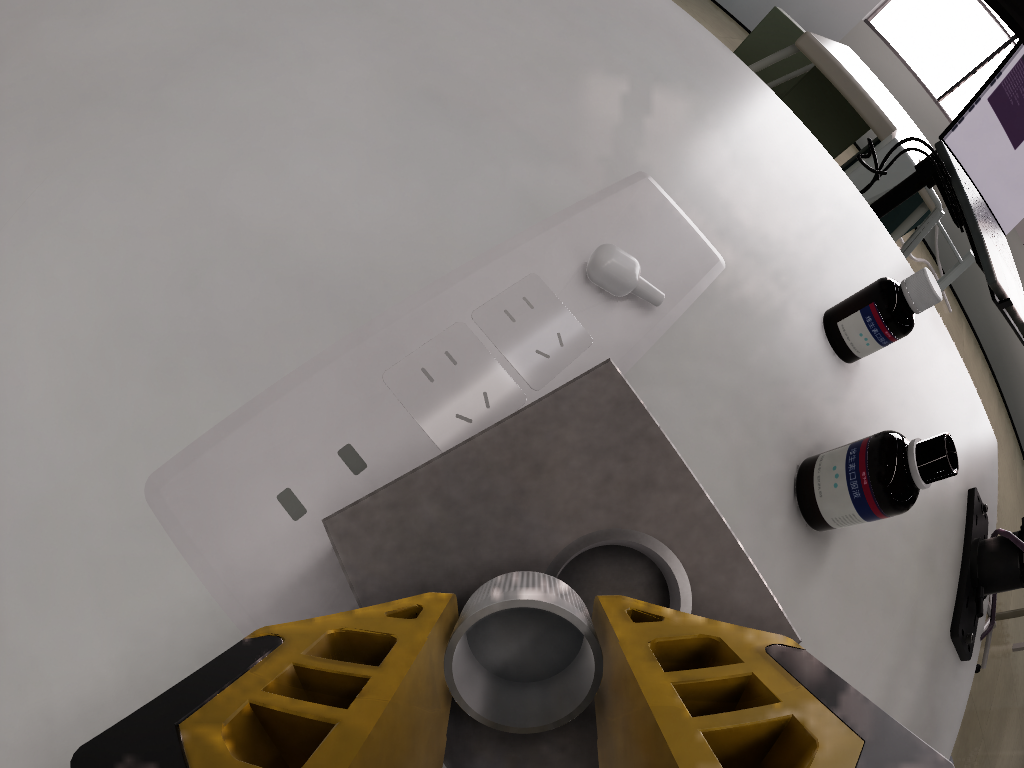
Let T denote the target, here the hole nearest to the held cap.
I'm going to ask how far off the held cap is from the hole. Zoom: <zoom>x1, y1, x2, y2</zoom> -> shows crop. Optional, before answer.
<zoom>260, 278, 750, 768</zoom>
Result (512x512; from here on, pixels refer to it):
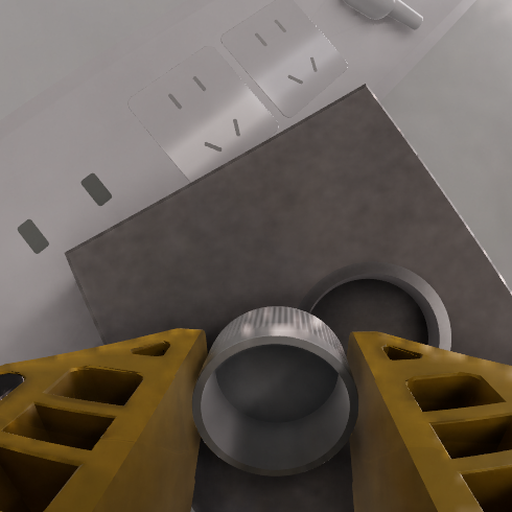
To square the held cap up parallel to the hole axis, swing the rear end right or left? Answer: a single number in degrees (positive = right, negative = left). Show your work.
Leading end at [277, 367]
10 mm back along its center line: [276, 387]
If it were straight, that would be at [272, 371]
The difference has a component of 3.2 px right
At about 5.57 px/mm, that's 3.2 / 5.57 = 0.6 mm
Its rear end leans asin(0.6 / 10) = 3° that way, so its leading end points left
=> -3
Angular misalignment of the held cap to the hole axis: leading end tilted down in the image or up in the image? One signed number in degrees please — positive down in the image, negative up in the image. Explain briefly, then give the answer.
Leading end at [277, 367]
10 mm back along its center line: [276, 387]
If it were straight, that would be at [272, 371]
The difference has a component of 16.2 px down in the image
At about 5.31 px/mm, that's 16.2 / 5.31 = 3.1 mm
Its rear end leans asin(3.1 / 10) = 18° that way, so its leading end points up in the image
=> -18
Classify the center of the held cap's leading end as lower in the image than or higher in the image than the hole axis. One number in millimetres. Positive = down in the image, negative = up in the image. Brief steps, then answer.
Leading end at [277, 367], hole at [371, 341]
Gap along the axis ≈ 6.3 mm
Pushed straight in, it lands at [279, 365]
Its miss has a component of 21.4 px down in the image
Scale that way ≈ 4.6 px/mm
Offset = 21.4 / 4.6 = 4.7 mm
=> 4.7
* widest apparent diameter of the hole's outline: 139 px
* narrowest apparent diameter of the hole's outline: 133 px
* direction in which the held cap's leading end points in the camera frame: [0.04, 0.12, 0.99]
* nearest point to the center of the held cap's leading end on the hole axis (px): [374, 341]
